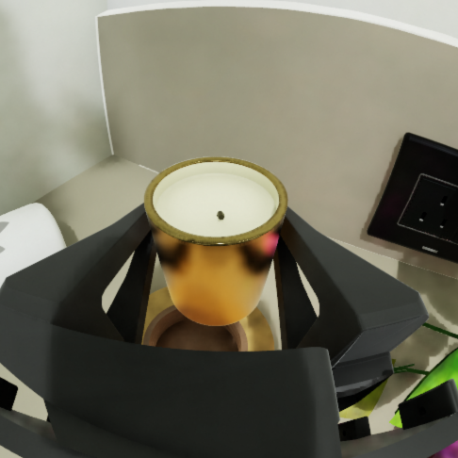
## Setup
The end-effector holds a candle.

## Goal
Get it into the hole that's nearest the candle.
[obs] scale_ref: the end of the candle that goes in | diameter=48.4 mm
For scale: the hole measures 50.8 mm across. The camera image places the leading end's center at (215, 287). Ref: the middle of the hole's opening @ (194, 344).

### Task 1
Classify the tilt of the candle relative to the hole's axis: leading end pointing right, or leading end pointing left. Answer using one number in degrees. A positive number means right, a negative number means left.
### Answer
1
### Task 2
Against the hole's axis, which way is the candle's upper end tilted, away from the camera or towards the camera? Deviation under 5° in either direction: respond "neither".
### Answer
neither
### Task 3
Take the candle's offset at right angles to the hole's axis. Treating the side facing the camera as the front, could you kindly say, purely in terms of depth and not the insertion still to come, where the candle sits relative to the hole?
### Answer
Behind it
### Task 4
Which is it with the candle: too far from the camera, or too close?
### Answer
Too far from the camera, 21.0 mm.
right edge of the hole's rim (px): (241, 341)
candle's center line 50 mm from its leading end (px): (215, 216)
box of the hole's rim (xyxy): [149, 306, 241, 386]
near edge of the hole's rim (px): (196, 386)
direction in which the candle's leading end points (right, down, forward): [-0.01, 0.86, 0.51]
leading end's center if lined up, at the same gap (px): (191, 324)
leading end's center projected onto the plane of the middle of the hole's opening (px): (215, 311)
